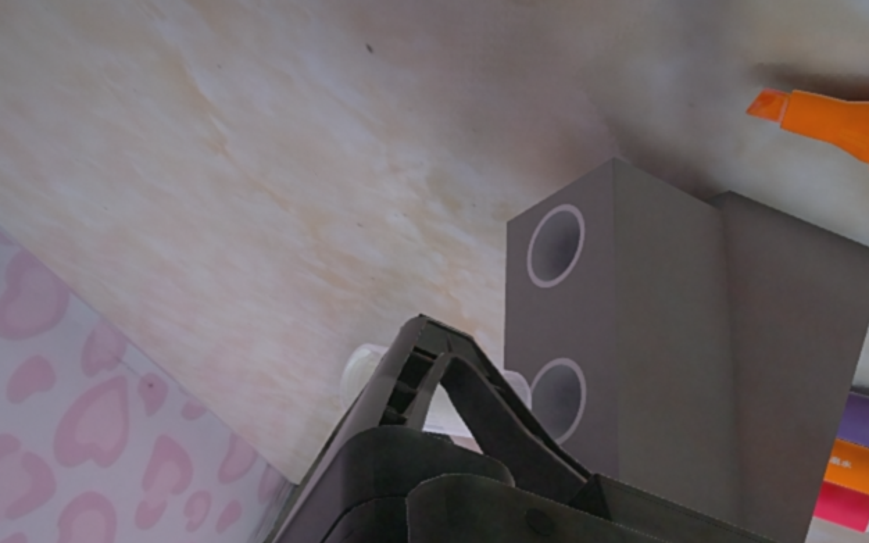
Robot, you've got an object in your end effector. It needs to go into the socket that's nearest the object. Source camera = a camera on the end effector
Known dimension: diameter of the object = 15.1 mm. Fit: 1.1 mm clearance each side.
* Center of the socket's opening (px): (554, 402)
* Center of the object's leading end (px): (507, 406)
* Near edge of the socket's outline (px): (579, 408)
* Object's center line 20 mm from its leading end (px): (431, 394)
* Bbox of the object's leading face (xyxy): [485, 371, 531, 442]
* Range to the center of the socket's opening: 20.3 cm
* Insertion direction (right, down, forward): [0.80, 0.22, 0.56]
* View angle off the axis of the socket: 51 degrees
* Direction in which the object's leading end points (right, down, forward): [0.78, 0.13, 0.62]
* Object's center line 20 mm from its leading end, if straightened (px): (429, 386)
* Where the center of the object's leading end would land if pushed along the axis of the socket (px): (556, 420)
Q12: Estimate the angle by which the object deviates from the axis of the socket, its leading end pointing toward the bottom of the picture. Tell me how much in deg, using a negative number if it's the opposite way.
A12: -4
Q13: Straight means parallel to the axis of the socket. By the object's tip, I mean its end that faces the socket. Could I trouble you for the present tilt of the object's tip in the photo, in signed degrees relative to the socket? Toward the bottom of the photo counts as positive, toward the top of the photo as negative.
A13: -4°
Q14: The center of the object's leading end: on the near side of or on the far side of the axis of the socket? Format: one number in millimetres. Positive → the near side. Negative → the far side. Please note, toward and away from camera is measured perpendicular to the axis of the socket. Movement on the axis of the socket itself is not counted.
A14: 2
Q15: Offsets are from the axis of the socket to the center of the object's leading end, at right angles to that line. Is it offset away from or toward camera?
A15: Toward
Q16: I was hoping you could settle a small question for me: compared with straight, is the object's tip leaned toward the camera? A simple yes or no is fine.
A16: No
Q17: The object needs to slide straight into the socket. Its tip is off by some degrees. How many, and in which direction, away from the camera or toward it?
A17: 4 degrees, away from the camera.
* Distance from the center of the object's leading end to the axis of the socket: 4 mm
